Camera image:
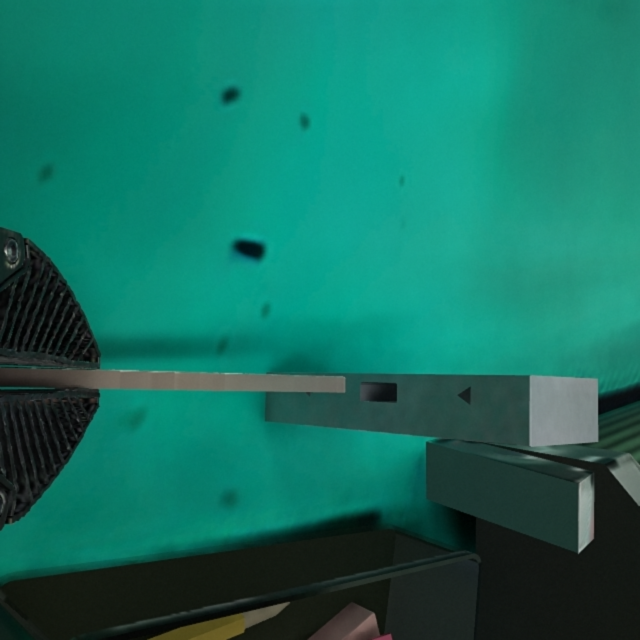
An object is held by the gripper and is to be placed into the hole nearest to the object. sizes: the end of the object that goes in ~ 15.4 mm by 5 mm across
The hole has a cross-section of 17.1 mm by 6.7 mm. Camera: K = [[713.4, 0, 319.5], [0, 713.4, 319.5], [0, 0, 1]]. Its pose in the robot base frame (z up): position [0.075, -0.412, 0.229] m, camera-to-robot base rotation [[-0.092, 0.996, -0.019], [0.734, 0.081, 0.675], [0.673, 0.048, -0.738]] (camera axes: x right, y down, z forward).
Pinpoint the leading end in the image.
[335, 384]
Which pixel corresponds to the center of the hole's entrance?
[378, 392]
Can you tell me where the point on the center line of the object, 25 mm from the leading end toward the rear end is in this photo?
[263, 382]
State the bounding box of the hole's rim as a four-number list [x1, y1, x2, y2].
[360, 381, 397, 402]
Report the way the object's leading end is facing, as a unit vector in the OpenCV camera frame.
[0.88, 0.06, 0.47]
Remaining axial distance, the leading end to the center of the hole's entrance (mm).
23 mm
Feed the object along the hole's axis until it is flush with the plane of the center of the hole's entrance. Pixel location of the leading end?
[383, 385]
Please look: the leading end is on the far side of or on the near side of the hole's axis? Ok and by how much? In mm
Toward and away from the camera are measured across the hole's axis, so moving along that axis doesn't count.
3 mm to the near side
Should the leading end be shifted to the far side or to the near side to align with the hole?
far side
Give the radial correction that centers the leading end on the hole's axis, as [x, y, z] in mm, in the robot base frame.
[2.5, 0.0, -2.3]
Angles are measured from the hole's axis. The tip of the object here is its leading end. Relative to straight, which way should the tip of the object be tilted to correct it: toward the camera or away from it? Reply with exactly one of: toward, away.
away
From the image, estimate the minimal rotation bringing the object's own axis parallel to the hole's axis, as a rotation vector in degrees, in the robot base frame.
[-14, 0, -2]
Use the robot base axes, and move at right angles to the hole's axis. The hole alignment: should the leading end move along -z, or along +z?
-z
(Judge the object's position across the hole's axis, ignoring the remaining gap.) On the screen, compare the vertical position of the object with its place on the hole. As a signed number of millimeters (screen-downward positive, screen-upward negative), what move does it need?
+2 mm
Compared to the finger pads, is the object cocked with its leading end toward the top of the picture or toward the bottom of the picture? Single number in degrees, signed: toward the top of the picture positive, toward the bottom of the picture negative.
0.0
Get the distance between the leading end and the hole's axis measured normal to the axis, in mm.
3
